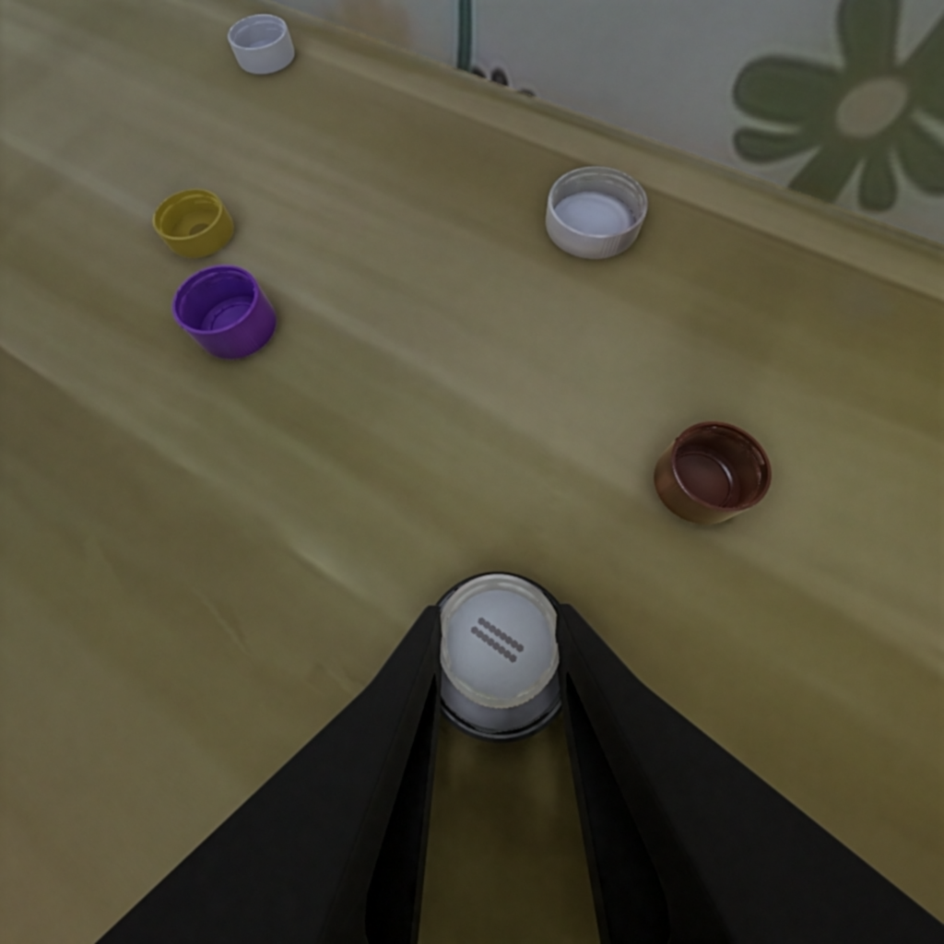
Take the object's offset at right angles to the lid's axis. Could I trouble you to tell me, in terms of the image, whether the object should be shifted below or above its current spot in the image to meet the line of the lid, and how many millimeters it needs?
Below, 2.1 mm
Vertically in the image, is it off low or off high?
High
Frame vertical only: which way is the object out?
Toward the top
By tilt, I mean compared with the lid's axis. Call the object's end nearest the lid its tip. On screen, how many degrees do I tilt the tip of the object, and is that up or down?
11°, up
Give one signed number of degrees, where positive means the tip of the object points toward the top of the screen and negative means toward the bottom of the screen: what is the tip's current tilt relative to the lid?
-11
